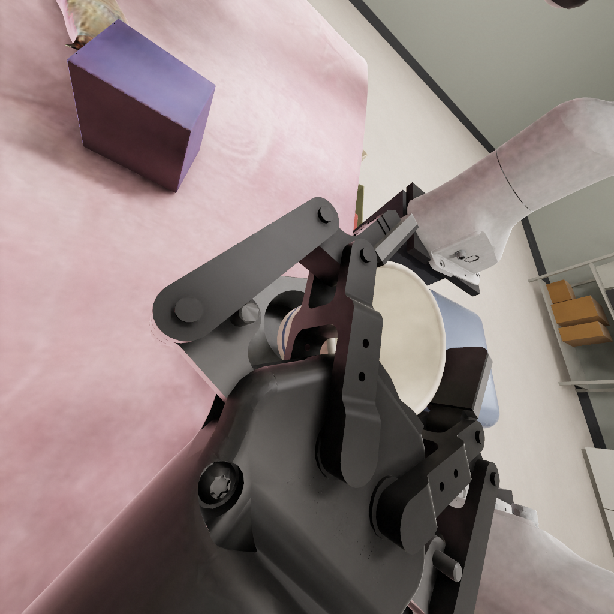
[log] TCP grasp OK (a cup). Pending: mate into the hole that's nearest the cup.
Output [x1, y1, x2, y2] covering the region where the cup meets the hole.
[230, 250, 470, 490]
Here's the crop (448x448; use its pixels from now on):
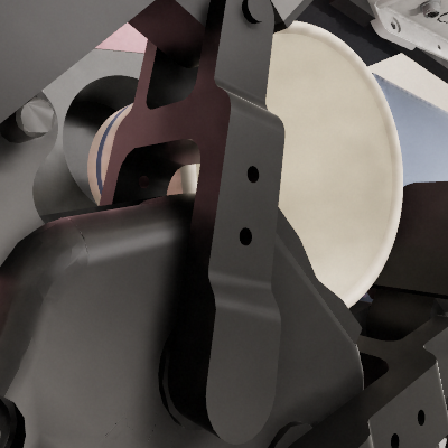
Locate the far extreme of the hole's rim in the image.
(182, 122)
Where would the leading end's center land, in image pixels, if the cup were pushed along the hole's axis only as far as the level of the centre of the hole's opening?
(134, 172)
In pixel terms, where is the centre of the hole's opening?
(130, 143)
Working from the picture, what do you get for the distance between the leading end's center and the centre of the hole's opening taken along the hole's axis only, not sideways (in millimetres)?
10.4 mm
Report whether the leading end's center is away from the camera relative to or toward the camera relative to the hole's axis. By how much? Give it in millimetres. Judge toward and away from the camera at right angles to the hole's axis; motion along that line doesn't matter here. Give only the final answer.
Toward, 4.0 mm
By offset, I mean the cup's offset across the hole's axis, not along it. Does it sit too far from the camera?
No.
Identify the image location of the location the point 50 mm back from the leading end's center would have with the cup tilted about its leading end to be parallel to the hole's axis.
(229, 136)
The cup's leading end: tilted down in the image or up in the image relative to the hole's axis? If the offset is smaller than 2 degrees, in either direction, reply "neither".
Up
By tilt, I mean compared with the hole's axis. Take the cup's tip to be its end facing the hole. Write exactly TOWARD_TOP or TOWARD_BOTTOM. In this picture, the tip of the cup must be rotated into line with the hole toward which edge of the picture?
TOWARD_BOTTOM
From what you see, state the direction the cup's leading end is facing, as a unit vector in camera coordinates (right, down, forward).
[-0.47, 0.12, 0.87]
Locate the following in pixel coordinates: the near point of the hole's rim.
(68, 168)
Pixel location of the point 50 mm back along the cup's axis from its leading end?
(224, 166)
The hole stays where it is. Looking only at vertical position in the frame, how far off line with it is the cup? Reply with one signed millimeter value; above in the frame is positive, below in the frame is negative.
-11.8 mm
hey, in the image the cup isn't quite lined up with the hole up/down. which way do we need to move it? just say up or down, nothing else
up
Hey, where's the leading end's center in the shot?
(147, 167)
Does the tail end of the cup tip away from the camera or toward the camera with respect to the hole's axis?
Toward
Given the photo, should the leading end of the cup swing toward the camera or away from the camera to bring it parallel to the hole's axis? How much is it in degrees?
Toward, 7.3 degrees
